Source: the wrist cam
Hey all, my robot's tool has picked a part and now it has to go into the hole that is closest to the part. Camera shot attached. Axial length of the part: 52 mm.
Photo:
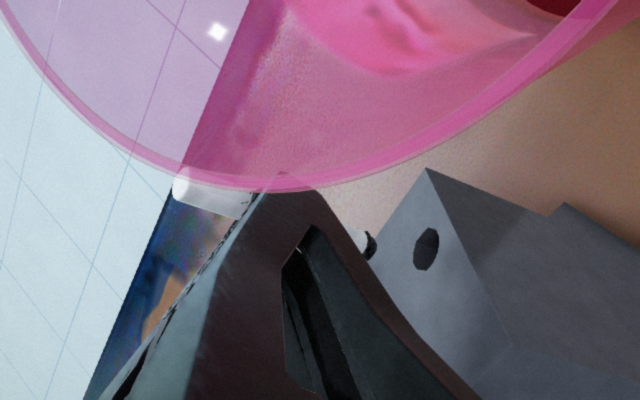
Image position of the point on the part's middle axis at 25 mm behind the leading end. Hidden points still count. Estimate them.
[292, 221]
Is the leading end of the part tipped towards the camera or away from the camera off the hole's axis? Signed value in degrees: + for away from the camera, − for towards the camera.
16
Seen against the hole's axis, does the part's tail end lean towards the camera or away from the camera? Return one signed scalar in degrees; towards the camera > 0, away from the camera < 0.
16
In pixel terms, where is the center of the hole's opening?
[426, 249]
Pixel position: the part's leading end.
[373, 249]
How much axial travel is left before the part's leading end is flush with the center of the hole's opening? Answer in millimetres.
16.0 mm
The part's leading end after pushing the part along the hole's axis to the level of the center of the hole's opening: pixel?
[427, 267]
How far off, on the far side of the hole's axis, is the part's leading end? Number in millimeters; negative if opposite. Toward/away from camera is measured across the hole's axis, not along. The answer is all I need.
-3.2
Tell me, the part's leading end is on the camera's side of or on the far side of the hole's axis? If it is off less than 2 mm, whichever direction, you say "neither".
Camera's side
